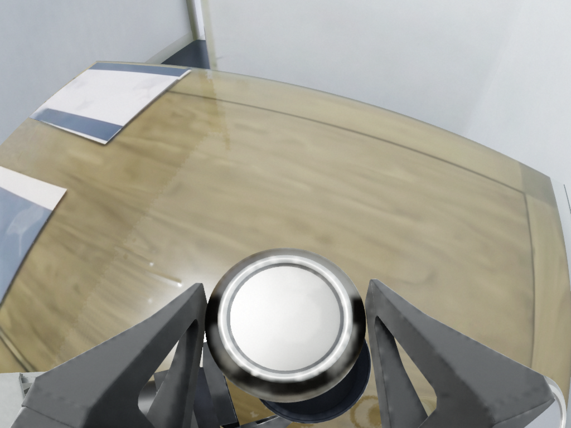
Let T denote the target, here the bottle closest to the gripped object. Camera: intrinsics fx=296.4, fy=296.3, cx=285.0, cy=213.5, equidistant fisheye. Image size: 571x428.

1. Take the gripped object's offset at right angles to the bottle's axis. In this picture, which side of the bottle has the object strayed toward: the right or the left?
It has strayed toward the left.

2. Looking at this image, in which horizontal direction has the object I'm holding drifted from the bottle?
To the left.

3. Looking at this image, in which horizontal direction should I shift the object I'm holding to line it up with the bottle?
To the right.

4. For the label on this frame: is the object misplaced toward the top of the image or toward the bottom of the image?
Top

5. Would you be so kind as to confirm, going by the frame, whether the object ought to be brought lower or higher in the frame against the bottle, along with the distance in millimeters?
Lower, 13.9 mm
